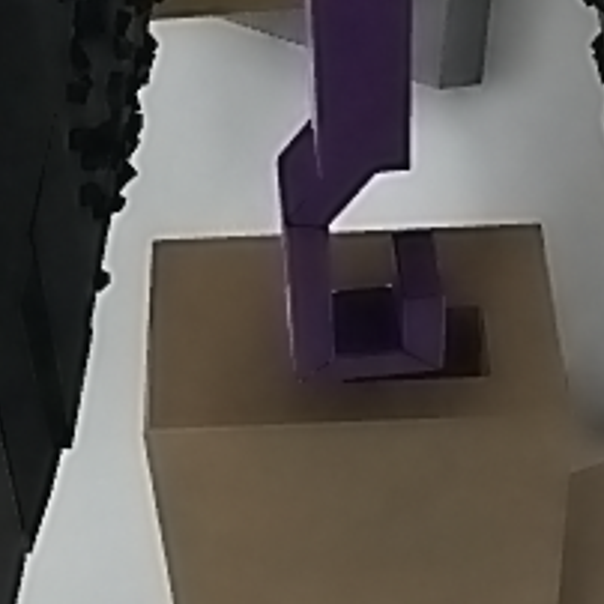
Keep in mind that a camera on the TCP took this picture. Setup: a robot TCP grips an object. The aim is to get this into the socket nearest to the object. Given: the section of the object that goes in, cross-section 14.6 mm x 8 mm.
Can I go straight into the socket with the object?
No. Twist the object 4 deg clockwise, as seen from its back end. Shift the object 5 mm right and 10 mm to the far side. Then slide it straight in.
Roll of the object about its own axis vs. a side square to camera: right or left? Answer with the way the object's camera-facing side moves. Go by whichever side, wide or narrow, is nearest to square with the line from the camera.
Right
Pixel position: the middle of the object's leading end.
(364, 343)
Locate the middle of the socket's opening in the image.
(412, 343)
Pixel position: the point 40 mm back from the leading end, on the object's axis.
(357, 65)
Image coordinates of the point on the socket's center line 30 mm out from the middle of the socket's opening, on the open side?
(410, 156)
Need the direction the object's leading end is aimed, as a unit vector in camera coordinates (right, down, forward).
[0.07, 0.75, 0.66]
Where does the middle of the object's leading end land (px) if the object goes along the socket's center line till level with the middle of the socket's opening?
(367, 425)
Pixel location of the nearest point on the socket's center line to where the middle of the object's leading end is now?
(412, 261)
